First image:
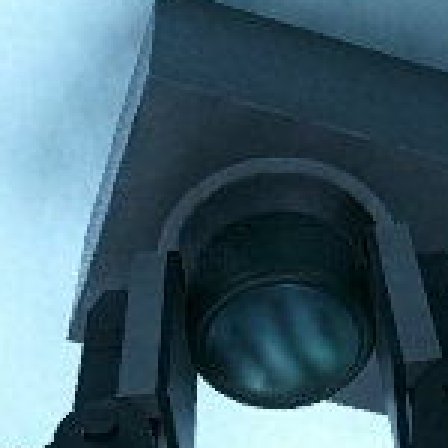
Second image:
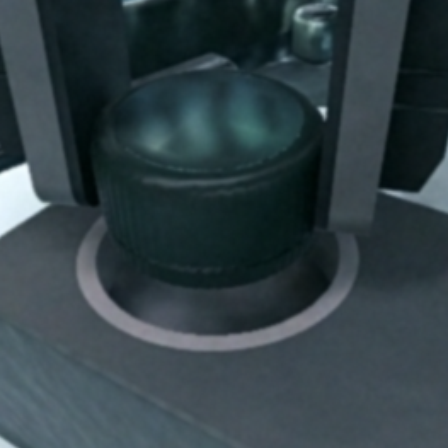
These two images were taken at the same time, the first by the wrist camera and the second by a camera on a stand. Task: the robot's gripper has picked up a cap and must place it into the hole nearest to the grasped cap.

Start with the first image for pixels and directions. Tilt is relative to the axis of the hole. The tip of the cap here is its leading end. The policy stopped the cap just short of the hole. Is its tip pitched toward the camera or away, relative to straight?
Its tip is pitched toward the camera.
